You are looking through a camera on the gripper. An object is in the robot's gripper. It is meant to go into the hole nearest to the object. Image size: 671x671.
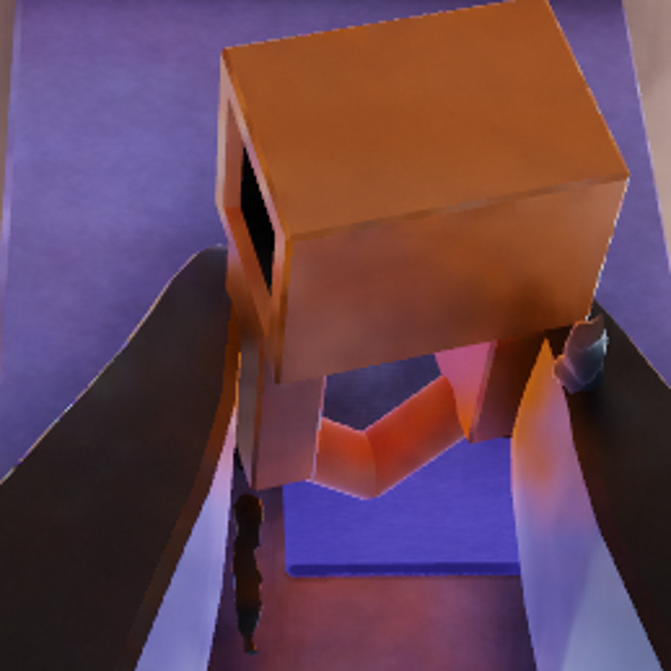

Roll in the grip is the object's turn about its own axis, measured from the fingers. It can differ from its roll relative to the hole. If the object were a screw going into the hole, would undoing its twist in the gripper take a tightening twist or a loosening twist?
It would take a tightening twist of 19 degrees.
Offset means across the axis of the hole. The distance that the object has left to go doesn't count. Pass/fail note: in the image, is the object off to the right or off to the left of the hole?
Off to the left
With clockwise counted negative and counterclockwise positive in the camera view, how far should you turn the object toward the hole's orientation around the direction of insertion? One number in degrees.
-14°
